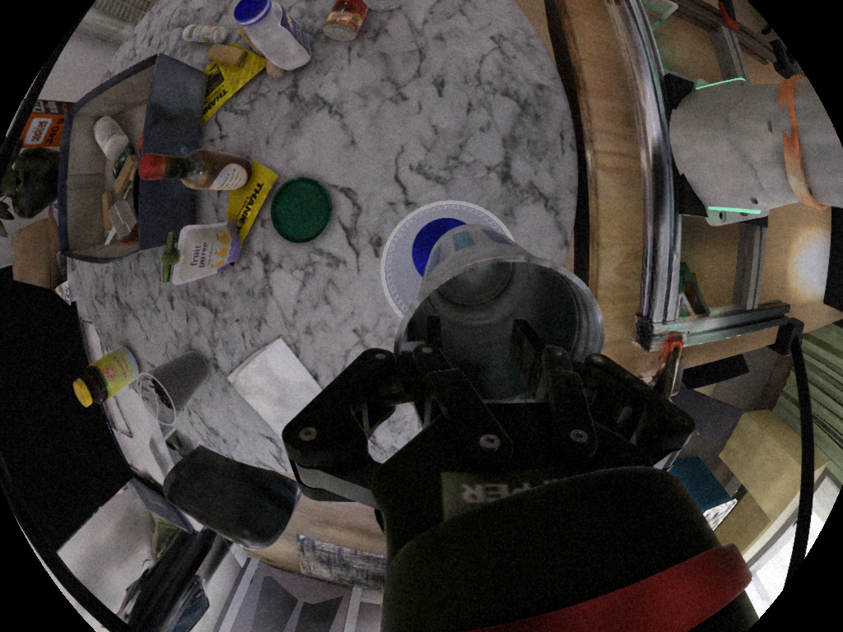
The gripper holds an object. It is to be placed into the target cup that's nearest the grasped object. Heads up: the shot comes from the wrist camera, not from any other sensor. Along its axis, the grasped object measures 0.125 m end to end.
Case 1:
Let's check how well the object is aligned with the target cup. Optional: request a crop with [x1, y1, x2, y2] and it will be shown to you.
[300, 120, 590, 410]
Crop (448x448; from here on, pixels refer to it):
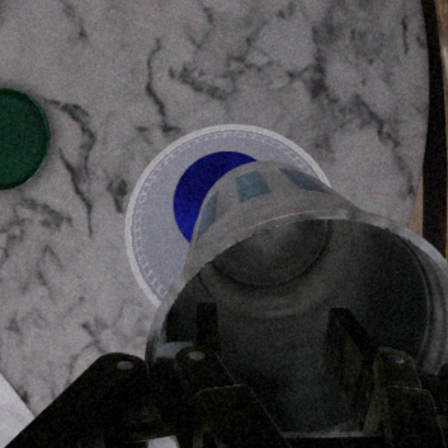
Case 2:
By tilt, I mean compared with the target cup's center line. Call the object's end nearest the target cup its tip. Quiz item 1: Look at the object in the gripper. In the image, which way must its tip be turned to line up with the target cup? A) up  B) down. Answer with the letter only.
B
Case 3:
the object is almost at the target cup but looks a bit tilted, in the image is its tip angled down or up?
its tip is angled up.
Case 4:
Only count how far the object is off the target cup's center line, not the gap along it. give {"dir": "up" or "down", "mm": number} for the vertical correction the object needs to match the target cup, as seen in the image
{"dir": "down", "mm": 7.5}
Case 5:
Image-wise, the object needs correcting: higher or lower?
Lower
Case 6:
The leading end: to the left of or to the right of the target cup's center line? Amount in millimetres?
Right, 15.1 mm
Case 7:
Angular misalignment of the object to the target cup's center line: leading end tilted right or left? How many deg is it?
Left, 2°
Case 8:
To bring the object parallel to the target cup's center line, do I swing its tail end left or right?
Left
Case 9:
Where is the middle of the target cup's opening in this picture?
(234, 235)
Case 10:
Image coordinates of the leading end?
(265, 224)
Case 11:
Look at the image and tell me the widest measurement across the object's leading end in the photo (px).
126 px
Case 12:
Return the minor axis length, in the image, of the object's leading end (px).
120 px
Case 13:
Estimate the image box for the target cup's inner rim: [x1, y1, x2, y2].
[130, 129, 336, 333]
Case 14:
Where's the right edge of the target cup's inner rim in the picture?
(337, 238)
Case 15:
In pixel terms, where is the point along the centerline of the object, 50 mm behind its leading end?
(280, 266)
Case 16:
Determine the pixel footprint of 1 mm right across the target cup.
1.9
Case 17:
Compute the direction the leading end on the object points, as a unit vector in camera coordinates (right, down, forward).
[0.02, -0.49, 0.87]
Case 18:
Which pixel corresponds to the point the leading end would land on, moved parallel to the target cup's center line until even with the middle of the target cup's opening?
(263, 221)
